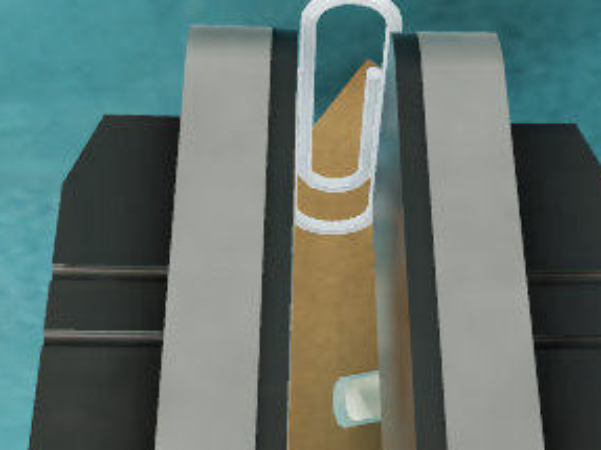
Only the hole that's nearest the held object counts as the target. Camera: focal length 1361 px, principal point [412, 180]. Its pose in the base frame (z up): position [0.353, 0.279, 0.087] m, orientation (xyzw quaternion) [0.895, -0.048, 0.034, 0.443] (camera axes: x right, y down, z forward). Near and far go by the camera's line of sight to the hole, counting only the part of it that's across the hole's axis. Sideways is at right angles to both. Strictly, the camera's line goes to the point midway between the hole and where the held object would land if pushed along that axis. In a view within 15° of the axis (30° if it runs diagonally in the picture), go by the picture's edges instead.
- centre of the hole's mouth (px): [401, 390]
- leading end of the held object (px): [330, 231]
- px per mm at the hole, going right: 11.1
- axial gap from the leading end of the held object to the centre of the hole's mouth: 23.5 mm
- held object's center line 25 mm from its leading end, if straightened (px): [223, 16]
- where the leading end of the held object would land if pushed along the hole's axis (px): [400, 371]
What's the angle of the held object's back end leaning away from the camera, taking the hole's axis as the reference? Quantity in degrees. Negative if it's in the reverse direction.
-9
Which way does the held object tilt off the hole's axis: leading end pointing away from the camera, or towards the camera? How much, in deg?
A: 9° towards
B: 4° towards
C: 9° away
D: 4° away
C
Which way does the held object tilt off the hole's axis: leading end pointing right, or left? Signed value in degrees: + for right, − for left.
-15
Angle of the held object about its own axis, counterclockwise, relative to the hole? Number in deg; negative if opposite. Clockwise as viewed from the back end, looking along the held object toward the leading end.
-5
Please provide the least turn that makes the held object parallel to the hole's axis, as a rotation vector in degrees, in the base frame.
[-4, -1, 17]
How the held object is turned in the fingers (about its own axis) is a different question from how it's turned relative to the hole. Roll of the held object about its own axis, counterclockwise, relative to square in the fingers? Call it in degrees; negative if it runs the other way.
-1
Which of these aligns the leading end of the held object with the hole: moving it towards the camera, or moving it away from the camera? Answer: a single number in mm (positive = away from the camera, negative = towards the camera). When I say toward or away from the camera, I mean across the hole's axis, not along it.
-1.9
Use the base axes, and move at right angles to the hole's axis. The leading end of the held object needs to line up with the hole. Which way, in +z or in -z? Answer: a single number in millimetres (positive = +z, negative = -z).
2.0
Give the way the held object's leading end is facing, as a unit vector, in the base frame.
[-0.13, -0.99, -0.07]
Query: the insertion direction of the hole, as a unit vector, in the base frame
[0.17, -0.99, 0.00]
